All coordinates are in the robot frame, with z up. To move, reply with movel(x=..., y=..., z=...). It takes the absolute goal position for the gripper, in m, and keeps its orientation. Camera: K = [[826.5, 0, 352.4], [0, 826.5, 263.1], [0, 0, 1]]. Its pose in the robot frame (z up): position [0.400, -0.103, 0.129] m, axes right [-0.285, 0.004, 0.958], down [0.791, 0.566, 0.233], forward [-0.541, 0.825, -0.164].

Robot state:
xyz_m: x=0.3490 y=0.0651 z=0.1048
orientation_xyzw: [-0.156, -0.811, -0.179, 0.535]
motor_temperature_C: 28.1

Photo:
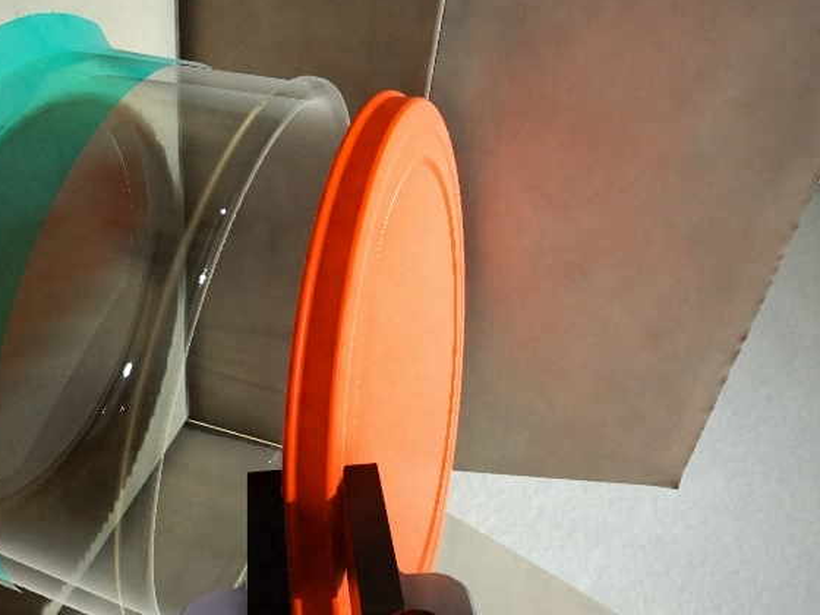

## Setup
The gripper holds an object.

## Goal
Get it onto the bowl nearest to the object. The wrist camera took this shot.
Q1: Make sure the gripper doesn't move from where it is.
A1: movel(x=0.3490, y=0.0651, z=0.1048)
